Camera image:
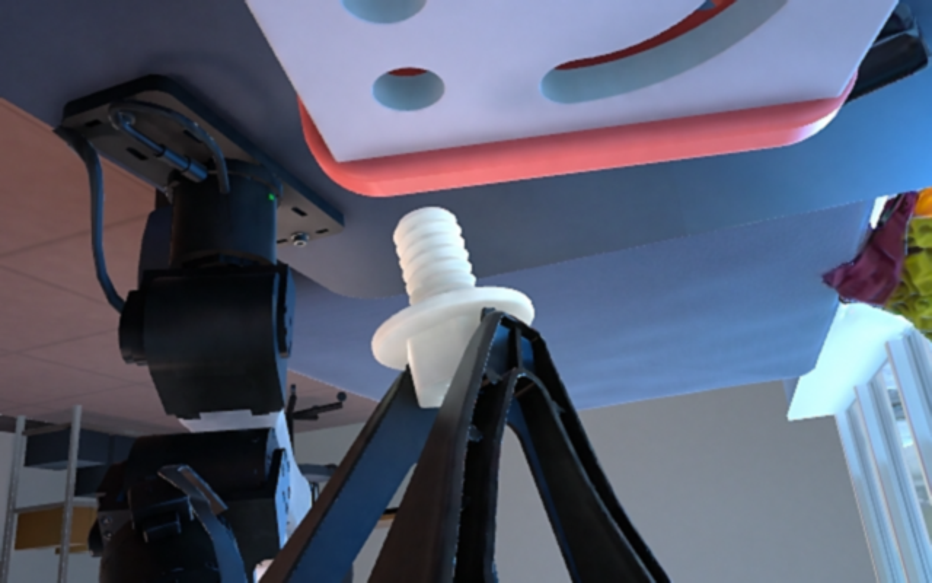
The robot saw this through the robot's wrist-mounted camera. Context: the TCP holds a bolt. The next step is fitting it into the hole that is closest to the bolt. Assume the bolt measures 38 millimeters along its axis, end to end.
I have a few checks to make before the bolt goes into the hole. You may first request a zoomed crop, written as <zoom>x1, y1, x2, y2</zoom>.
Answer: <zoom>180, 0, 650, 470</zoom>
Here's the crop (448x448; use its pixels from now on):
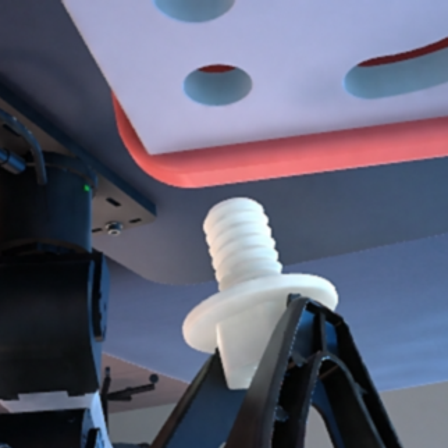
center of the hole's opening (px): (218, 86)
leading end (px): (232, 210)
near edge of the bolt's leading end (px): (231, 195)
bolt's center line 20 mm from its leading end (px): (254, 289)
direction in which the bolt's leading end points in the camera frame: [-0.25, -0.88, 0.41]
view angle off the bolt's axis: 60 degrees
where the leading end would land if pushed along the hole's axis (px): (224, 108)
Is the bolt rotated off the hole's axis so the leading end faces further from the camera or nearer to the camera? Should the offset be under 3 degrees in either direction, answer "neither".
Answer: further
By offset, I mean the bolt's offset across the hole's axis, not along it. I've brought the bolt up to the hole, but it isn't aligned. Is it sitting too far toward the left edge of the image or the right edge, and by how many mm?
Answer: The right edge, 1.2 mm
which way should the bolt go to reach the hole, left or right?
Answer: left
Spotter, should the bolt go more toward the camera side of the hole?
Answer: Yes
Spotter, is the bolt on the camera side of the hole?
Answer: No
